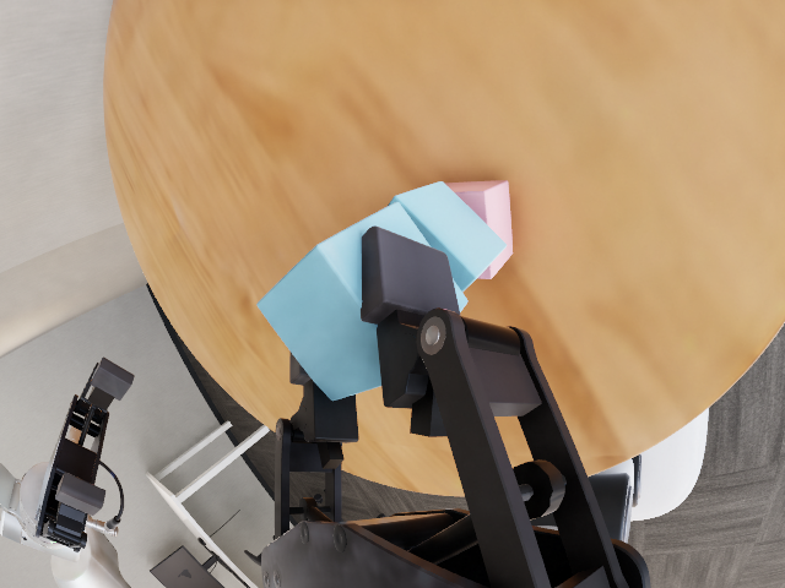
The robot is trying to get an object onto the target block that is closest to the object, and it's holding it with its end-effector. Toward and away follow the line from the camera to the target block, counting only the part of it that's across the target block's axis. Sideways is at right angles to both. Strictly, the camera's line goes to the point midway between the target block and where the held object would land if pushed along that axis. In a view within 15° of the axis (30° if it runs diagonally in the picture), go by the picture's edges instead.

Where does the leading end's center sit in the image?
(394, 276)
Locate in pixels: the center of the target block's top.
(403, 271)
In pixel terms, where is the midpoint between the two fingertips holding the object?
(359, 305)
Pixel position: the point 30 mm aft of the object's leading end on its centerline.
(323, 336)
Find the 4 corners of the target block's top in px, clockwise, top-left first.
(393, 194), (477, 277), (412, 339), (343, 267)
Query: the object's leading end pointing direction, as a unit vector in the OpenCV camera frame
[0.50, -0.45, 0.74]
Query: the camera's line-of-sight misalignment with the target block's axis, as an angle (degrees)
37°
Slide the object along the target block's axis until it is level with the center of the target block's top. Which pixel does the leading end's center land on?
(403, 270)
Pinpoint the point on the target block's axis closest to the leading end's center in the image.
(395, 277)
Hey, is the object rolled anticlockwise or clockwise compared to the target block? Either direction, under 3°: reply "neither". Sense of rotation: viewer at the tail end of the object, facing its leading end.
Clockwise
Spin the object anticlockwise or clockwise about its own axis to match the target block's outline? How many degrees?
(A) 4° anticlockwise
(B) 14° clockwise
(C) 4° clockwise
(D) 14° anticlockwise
D
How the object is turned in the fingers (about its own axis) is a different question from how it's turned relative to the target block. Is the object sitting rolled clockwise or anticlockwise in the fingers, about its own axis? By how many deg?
Clockwise, 8°
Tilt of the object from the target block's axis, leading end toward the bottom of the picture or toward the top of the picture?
Up
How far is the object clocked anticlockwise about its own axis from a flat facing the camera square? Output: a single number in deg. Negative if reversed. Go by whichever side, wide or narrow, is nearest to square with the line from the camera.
-6
